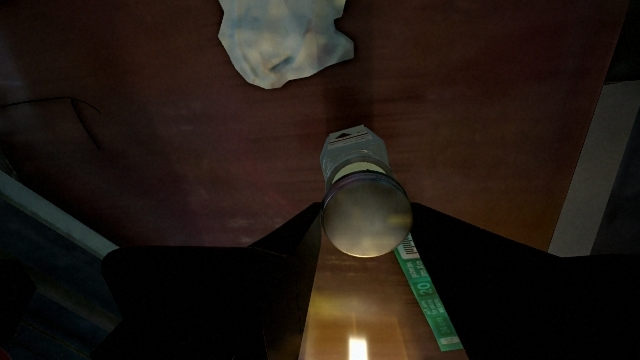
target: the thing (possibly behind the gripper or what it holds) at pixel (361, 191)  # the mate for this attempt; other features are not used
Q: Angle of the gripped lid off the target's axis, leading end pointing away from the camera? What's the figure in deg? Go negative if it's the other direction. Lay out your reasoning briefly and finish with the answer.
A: If it were straight, the gripped lid would be seen about 29° from end-on
It's seen about 30° from end-on
Its rear end leans 30 - 29 = 1° away from the camera, so its leading end points toward the camera
=> -1

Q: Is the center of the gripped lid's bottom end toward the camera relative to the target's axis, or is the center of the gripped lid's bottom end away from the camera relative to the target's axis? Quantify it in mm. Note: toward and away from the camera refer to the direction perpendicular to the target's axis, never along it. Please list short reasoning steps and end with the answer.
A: Leading end at (363, 210), target at (361, 191)
Gap along the axis ≈ 9.5 mm
Pushed straight on, it lands at (362, 202)
Its miss has a component of 11.3 px away from the camera
Scale that way ≈ 1.64 px/mm
Offset = 11.3 / 1.64 = 6.9 mm
=> 6.9 mm away
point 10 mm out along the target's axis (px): (363, 198)
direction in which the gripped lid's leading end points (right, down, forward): [0.08, -0.35, 0.93]
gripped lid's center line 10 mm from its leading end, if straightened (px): (366, 220)
